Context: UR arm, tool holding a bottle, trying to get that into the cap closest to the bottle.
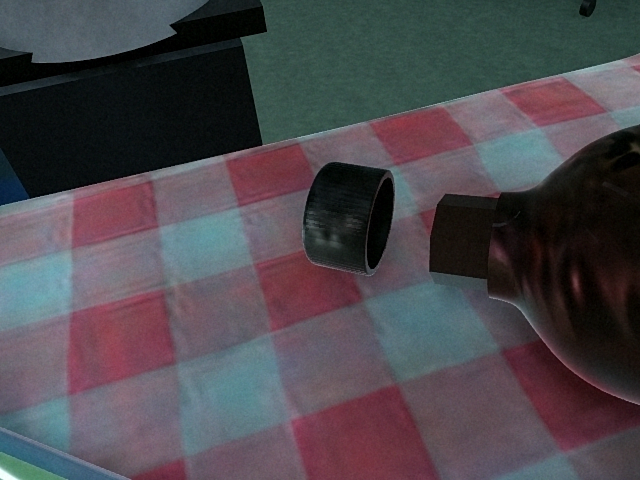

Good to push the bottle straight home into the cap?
No. Swing the bottle's back end 4.3° down in the image and 5.0° away from the camera, pivoting on its leading end. Shift the bottle 1 mm up in the image and 1 mm towards the camera. Then guide it straight in.

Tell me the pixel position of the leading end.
(439, 238)

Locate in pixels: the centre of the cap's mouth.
(380, 223)

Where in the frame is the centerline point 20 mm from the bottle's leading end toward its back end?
(520, 247)

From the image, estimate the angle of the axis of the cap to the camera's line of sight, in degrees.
77.3

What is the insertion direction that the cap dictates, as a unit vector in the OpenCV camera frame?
[-0.93, -0.18, 0.31]

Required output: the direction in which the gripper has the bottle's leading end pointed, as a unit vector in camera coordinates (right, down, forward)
[-0.91, -0.11, 0.40]

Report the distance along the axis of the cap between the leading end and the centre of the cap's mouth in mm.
16 mm

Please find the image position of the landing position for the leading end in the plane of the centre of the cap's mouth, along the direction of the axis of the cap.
(381, 227)

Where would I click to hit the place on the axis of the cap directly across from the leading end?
(440, 234)
